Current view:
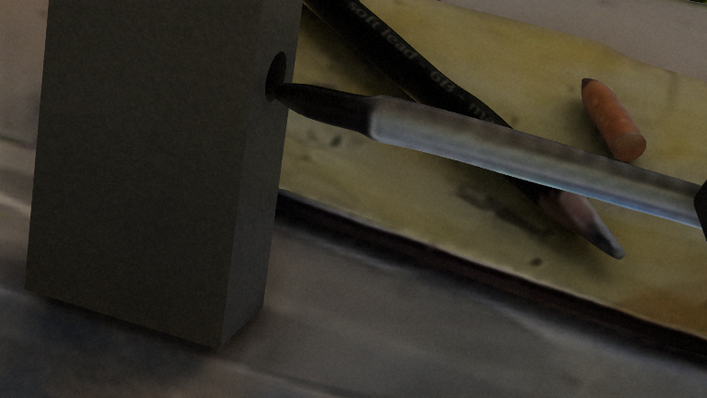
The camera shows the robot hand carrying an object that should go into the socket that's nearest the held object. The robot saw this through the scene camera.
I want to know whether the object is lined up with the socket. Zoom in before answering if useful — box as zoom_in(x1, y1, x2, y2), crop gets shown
zoom_in(220, 10, 430, 220)
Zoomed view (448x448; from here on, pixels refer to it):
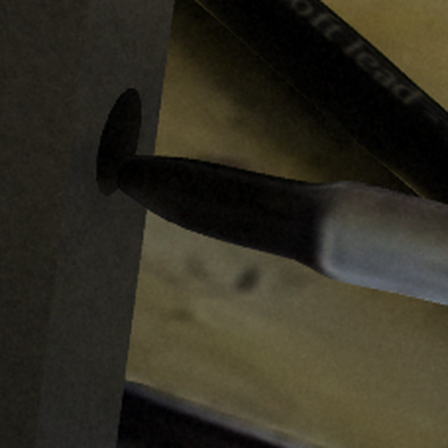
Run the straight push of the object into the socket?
Not yet. Move the object 3 mm up in the image and 2 mm farther from the camera. Then push it straight in.
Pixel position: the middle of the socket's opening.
(118, 142)
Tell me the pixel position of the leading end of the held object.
(121, 172)
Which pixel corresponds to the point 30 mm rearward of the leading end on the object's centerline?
(401, 249)
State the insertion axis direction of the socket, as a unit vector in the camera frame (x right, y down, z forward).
[-0.92, -0.26, 0.29]
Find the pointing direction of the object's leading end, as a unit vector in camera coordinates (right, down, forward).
[-0.92, -0.26, 0.30]
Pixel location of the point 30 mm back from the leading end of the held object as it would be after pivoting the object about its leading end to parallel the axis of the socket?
(402, 249)
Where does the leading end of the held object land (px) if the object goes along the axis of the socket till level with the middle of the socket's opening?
(106, 168)
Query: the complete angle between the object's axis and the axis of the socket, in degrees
1°
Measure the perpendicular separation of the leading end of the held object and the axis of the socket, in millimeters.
3 mm
